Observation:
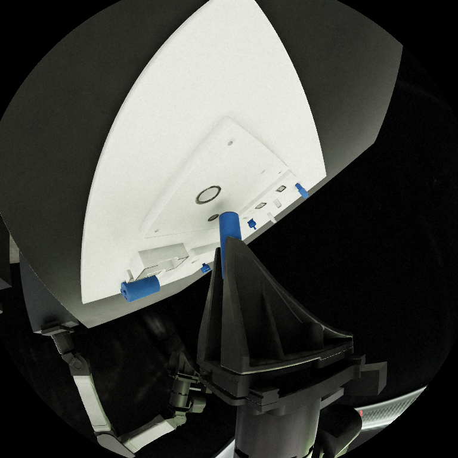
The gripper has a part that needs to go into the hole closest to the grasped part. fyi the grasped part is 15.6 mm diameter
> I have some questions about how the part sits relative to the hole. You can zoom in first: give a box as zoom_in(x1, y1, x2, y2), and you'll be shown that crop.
zoom_in(160, 170, 260, 270)
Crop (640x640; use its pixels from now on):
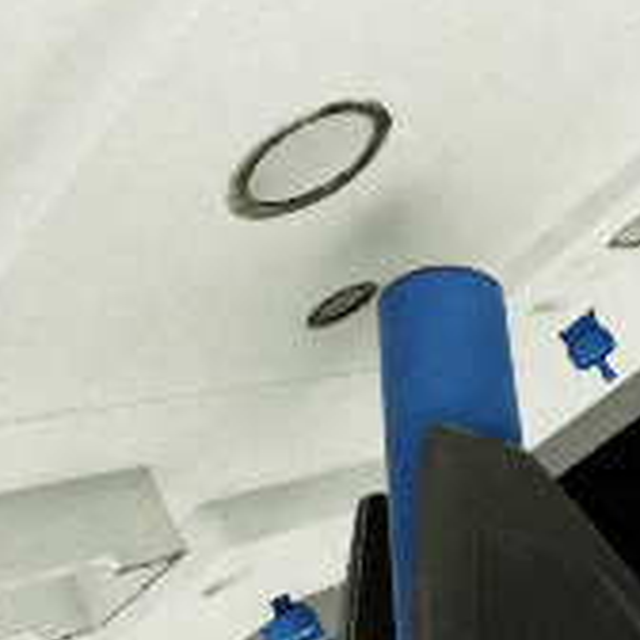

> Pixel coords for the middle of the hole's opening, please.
(312, 161)

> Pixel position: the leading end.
(440, 300)

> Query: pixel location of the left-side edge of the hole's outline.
(250, 199)

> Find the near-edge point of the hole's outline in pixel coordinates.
(292, 132)

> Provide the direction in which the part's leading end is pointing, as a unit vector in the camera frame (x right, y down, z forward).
[-0.08, -0.86, 0.50]

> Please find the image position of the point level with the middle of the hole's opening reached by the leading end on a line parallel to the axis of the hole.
(360, 172)

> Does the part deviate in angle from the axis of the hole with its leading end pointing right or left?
right

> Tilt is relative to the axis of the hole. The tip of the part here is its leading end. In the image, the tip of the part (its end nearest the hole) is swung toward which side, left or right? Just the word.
right

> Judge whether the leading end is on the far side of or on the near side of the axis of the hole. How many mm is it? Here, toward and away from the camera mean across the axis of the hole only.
9.8 mm to the far side

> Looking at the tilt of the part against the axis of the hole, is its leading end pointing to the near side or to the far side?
far side
